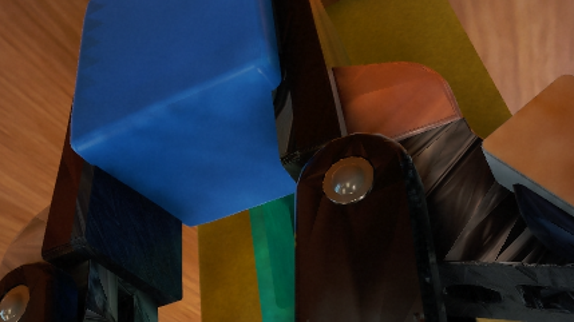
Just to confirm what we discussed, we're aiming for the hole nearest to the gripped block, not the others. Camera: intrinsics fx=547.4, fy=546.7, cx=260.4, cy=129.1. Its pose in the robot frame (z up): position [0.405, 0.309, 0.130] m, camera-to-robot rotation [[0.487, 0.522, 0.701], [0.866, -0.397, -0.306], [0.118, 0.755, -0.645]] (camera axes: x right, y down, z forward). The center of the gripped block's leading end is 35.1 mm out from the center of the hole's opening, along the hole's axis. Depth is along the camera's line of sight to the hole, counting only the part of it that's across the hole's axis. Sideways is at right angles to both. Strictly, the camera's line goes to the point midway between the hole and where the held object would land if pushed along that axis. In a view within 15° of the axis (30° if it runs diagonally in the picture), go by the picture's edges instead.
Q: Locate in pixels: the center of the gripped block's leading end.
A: x=255, y=131

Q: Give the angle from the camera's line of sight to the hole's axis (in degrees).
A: 34°

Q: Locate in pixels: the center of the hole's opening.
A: x=333, y=211

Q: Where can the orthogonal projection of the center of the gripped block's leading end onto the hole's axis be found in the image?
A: x=257, y=130

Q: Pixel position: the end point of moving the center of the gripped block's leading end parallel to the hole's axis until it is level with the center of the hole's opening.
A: x=332, y=212

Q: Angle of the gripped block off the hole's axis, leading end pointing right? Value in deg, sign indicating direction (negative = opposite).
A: 0

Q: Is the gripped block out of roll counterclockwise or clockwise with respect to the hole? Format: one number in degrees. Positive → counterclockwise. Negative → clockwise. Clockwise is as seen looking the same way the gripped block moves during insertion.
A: -2

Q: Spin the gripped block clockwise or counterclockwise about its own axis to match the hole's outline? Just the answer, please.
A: counterclockwise

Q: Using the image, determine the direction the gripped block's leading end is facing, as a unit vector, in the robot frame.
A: [1.00, -0.03, -0.05]

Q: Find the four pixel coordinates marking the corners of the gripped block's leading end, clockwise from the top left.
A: x=184, y=96, x=316, y=39, x=350, y=177, x=188, y=233

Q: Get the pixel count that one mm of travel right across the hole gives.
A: 4.4

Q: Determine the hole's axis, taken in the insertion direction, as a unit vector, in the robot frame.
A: [1.00, 0.00, 0.00]

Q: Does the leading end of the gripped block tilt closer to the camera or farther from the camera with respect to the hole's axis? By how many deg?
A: farther, 4°

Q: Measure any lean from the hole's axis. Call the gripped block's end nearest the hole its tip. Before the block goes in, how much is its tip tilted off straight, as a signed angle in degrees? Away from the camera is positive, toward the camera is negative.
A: +4°

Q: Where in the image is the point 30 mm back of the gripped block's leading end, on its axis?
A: x=157, y=27

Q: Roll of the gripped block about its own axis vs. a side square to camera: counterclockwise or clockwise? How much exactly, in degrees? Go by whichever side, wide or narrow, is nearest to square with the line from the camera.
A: clockwise, 28°

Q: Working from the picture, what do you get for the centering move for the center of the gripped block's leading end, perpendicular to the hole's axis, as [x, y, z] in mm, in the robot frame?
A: [0.0, 0.4, 0.0]
